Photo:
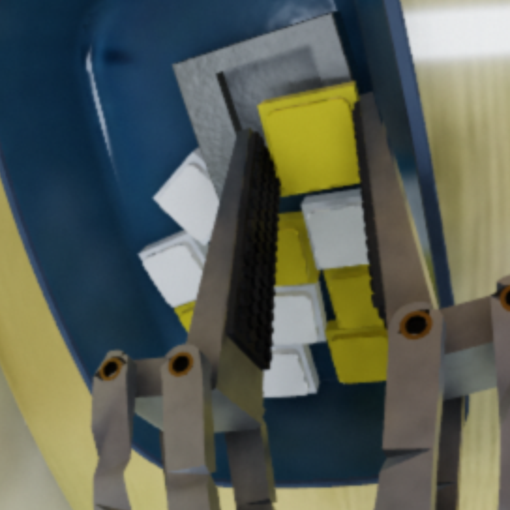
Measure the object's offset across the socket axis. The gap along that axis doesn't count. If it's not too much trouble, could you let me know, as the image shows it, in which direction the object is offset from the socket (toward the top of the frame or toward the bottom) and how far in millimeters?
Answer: Toward the bottom of the frame, 7 mm
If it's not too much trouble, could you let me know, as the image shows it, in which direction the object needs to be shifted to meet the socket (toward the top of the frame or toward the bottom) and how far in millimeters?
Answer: Toward the top of the frame, 7 mm
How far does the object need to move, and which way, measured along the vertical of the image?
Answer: 7 mm toward the top
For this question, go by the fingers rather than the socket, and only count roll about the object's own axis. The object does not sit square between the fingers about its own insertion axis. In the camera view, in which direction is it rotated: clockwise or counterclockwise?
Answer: Clockwise
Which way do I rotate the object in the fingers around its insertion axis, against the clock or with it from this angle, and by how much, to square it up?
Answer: Against the clock, 5°
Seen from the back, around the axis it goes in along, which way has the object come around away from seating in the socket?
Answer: Clockwise
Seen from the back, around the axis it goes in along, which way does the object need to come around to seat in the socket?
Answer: Counterclockwise
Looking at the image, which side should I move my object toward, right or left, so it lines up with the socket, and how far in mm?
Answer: Left, 17 mm
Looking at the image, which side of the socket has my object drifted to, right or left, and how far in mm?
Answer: Right, 17 mm
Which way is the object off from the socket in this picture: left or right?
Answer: right
